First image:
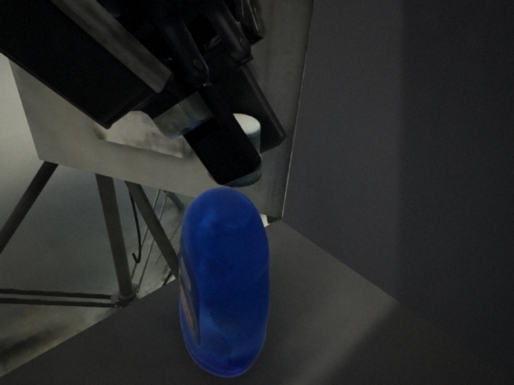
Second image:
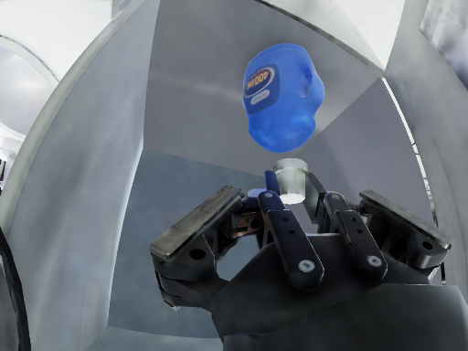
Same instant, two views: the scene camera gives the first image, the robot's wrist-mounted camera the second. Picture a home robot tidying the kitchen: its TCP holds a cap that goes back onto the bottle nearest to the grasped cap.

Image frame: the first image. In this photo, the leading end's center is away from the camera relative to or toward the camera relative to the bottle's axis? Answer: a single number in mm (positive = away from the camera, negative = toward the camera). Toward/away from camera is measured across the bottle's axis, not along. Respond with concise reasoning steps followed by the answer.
The first image: leading end at [234, 171], bottle at [224, 197]
The second image: leading end at [289, 166], bottle at [286, 147]
Let g be the gap along the axis, d the offset away from the first image's camera, and s the offset to the right in the first image
s ≈ 4.1 mm
In the first image it looks 12.2 mm out along the axis: 0.8 g + 0.6 d - 0.01 s = 12.2
In the second image it looks 1.7 mm across the axis (right is positive): 0.97 d + 0.23 s = 1.7
Solving: g = 14.7 mm, d = 0.8 mm
=> +0.8
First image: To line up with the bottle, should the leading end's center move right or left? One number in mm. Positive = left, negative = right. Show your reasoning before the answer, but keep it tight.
Leading end at [234, 171], bottle at [224, 197]
Gap along the axis ≈ 14.8 mm
Pushed straight on, it lands at [233, 197]
Its miss has a component of 8.5 px right
Scale that way ≈ 2.07 px/mm
Offset = 8.5 / 2.07 = 4.1 mm
=> +4.1
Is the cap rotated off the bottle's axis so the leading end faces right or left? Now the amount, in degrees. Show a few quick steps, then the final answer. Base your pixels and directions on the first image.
Leading end at [234, 171]
10 mm back along its center line: [236, 153]
If it were straight, that would be at [235, 152]
The difference has a component of 0.2 px right
At about 2.24 px/mm, that's 0.2 / 2.24 = 0.1 mm
Its rear end leans asin(0.1 / 10) = 1° that way, so its leading end points left
=> 1 degree left
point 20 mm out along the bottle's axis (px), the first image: [226, 162]
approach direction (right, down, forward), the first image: [-0.08, 0.80, 0.59]
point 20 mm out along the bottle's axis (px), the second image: [287, 170]
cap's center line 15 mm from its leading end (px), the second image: [290, 186]
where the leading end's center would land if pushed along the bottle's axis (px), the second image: [288, 149]
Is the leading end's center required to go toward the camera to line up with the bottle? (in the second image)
yes
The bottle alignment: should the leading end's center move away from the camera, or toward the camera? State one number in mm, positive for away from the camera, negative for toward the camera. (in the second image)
-3.8
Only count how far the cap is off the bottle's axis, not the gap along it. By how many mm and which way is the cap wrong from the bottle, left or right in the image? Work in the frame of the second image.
1.6 mm right
